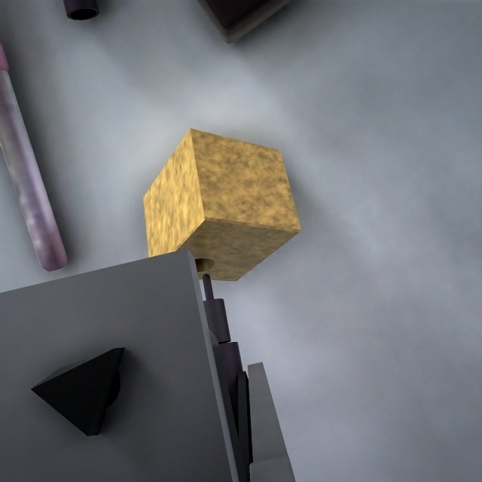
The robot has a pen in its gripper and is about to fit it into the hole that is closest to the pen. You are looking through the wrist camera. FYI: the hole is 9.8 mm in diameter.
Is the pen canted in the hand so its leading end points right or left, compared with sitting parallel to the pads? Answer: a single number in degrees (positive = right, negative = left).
2
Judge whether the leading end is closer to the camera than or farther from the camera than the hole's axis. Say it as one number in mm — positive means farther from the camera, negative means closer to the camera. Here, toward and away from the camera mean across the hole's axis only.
0.1
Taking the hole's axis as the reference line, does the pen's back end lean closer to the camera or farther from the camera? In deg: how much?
farther, 9°
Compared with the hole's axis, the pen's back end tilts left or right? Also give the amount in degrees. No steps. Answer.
right, 1°
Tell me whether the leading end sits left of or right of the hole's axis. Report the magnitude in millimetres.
right, 1.8 mm
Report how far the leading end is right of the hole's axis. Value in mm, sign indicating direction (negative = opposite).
1.8
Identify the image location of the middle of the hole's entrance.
(198, 265)
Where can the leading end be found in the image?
(205, 273)
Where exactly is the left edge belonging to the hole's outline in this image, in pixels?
(181, 268)
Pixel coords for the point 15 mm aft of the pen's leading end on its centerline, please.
(214, 325)
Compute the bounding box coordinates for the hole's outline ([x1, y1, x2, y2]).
[181, 258, 214, 272]
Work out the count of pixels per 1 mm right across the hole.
3.5
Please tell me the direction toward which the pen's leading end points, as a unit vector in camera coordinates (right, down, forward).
[-0.19, -0.94, 0.28]
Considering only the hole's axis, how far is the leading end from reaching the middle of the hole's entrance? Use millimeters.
2.9 mm
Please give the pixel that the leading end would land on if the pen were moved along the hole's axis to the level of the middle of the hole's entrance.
(204, 264)
